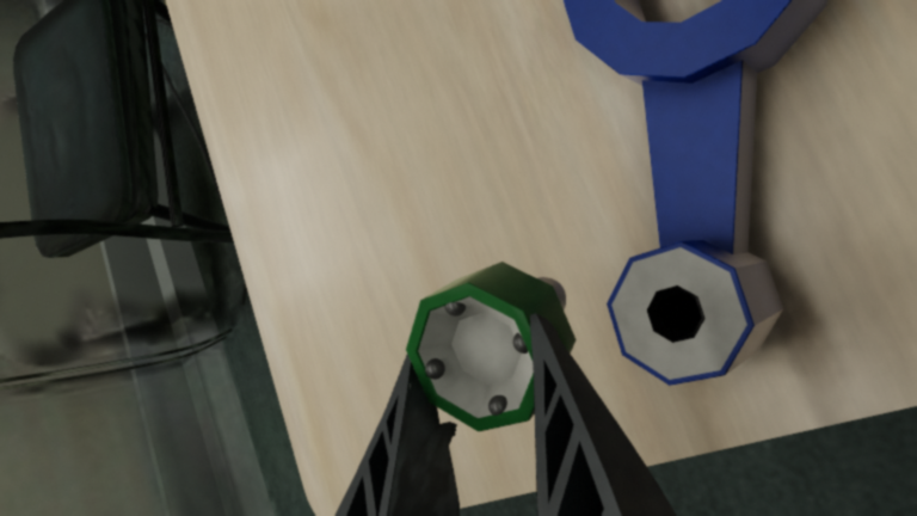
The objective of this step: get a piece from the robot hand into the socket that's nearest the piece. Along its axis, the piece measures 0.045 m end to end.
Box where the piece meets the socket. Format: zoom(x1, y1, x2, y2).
zoom(420, 100, 750, 430)
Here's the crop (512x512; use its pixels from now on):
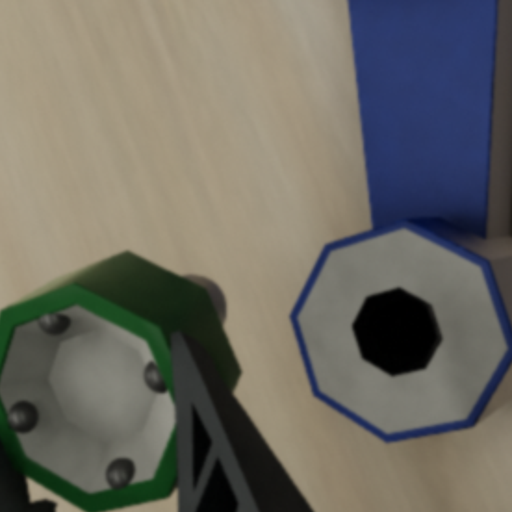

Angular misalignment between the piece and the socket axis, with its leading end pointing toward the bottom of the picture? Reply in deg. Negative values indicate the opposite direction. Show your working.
Leading end at [199, 302]
30 mm back along its center line: [128, 363]
If it were straight, that would be at [99, 320]
The difference has a component of 48.6 px toward the bottom of the picture
At about 7.0 px/mm, that's 48.6 / 7.0 = 6.9 mm
Its tail end leans asin(6.9 / 30) = 13° that way, so its leading end points toward the top of the picture
=> -13

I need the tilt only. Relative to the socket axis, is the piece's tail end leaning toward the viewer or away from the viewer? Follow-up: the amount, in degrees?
toward, 5°

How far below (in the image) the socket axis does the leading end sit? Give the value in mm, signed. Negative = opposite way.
-12.8

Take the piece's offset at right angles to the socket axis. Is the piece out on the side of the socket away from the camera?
Yes

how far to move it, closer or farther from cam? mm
closer, 23.5 mm

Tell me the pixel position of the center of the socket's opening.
[395, 332]

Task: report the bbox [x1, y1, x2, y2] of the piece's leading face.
[170, 272, 229, 332]

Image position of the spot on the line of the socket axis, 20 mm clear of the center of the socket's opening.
[354, 346]

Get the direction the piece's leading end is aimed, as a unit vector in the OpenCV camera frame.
[0.46, -0.24, 0.85]

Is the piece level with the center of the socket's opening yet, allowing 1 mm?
no

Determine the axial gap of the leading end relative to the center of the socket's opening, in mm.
21.4 mm

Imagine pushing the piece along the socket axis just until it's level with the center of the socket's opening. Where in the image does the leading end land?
[254, 292]

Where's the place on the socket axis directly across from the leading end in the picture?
[350, 347]
